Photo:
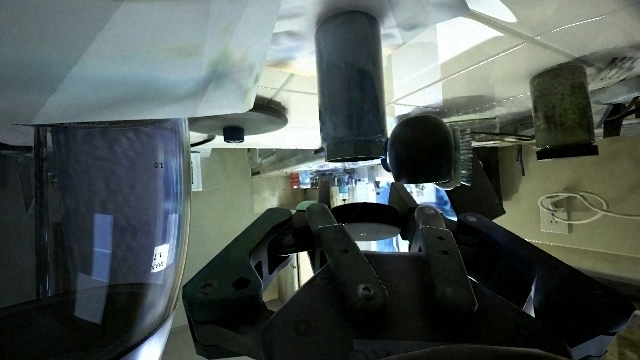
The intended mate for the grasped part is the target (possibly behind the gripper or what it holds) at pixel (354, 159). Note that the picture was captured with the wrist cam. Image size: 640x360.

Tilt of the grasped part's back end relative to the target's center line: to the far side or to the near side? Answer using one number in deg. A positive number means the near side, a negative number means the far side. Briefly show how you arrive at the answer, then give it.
If it were straight, the grasped part would be seen about 98° from end-on
It's seen about 72° from end-on
Its back end leans 98 - 72 = 26° to the near side, so its leading end points to the far side
Answer: 26

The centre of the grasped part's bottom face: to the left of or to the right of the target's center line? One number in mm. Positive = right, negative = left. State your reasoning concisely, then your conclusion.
Leading end at (362, 214), target at (354, 159)
Gap along the axis ≈ 35.0 mm
Pushed straight on, it lands at (358, 159)
Its miss has a component of 3.6 px right
Scale that way ≈ 1.59 px/mm
Offset = 3.6 / 1.59 = 2.3 mm
Answer: 2.3
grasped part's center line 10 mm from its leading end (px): (362, 230)
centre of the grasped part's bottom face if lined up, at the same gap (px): (358, 214)
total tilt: 26°
